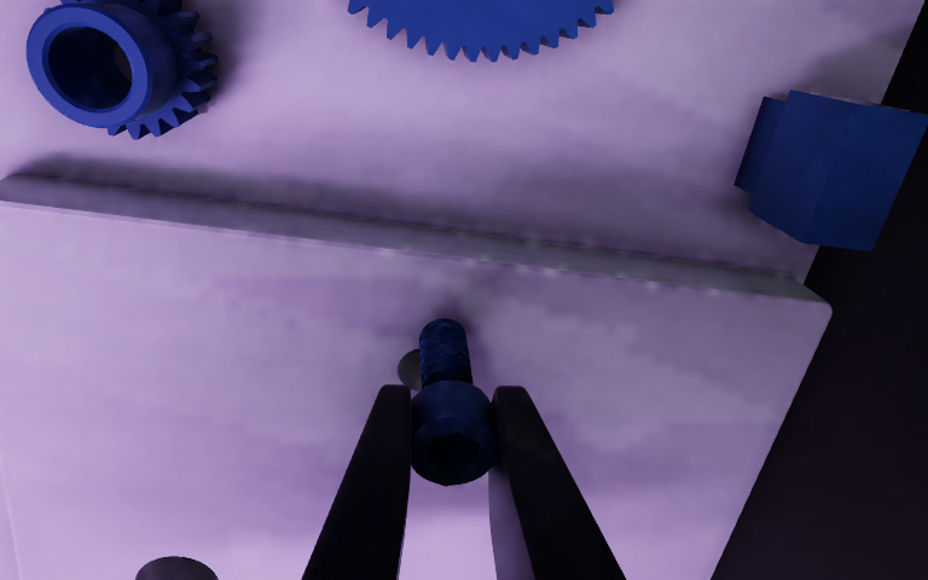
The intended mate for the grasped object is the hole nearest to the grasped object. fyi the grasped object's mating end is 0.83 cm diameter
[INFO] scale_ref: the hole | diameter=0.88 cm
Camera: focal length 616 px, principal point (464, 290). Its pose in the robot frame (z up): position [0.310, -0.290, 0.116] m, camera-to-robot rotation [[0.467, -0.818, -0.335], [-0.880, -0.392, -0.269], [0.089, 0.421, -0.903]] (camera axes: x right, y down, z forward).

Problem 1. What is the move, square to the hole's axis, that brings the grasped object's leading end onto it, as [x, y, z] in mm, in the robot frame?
[-8.6, -0.5, 0.0]
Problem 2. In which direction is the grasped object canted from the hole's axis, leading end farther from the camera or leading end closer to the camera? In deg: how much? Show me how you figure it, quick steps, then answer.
If it were straight, the grasped object would be seen about 29° from end-on
It's seen about 34° from end-on
Its tail end leans 34 - 29 = 5° farther from the camera, so its leading end points closer to the camera
=> closer, 5°
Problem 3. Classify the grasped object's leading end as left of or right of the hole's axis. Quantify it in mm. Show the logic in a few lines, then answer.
Leading end at (442, 336), hole at (422, 370)
Gap along the axis ≈ 1.7 mm
Pushed straight in, it lands at (442, 332)
Its miss has a component of 22.1 px right
Scale that way ≈ 5.55 px/mm
Offset = 22.1 / 5.55 = 4.0 mm
=> right, 4.0 mm
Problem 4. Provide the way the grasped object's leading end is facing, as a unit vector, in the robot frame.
[0.07, 0.02, -1.00]
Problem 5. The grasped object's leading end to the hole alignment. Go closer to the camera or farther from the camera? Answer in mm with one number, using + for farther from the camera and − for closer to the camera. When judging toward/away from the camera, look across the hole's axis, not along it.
7.6
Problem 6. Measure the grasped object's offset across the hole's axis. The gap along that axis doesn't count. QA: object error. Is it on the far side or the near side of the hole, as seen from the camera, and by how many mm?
Near side, 7.6 mm
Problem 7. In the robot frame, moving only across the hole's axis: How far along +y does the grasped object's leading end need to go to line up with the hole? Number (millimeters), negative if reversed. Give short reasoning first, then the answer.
Move right ≈ -4.0 mm, along [0.51, -0.86, 0.00]
Move farther from the camera ≈ 7.6 mm, along [-0.86, -0.51, 0.00]
y: -4.0 × -0.86 + 7.6 × -0.51 = -0.4 mm
=> -0.4
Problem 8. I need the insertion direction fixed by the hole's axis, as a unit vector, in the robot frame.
[0.00, 0.00, -1.00]
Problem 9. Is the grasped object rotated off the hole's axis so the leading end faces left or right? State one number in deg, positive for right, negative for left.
1
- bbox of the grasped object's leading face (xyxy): [418, 316, 465, 355]
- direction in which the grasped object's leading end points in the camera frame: [-0.08, -0.49, 0.87]
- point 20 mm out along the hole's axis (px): (426, 440)
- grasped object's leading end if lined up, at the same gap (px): (423, 375)
